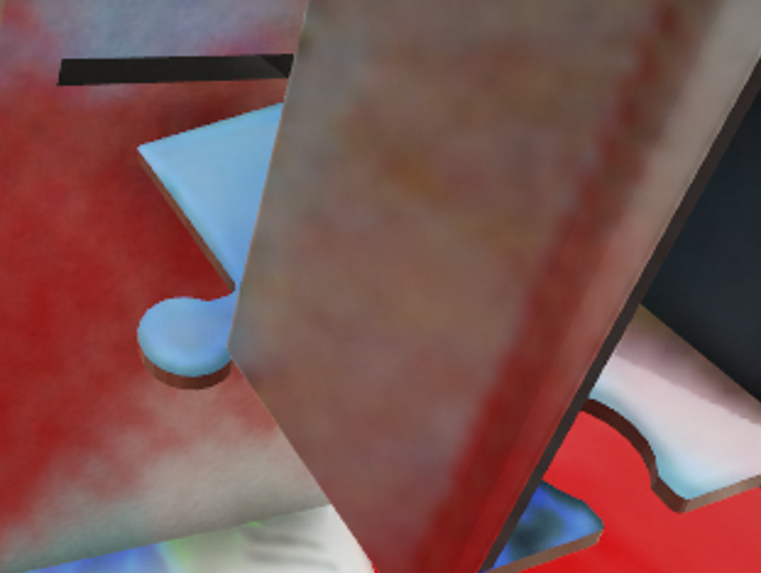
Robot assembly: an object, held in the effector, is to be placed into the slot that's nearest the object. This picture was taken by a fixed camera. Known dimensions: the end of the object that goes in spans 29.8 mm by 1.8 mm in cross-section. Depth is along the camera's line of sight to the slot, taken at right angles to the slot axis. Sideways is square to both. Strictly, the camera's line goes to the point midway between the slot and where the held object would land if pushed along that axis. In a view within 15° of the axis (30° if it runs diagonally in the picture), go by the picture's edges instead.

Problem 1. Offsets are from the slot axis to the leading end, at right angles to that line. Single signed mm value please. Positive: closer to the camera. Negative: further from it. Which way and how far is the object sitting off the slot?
-6.1

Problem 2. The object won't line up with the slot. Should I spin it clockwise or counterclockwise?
Spin it 16° clockwise.

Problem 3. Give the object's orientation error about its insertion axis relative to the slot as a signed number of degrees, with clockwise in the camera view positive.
-16°

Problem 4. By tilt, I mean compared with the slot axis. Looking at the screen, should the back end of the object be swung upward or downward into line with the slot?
upward

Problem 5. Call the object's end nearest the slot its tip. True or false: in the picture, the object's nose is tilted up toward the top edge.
True

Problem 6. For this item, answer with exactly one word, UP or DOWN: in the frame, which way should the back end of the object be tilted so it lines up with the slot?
UP
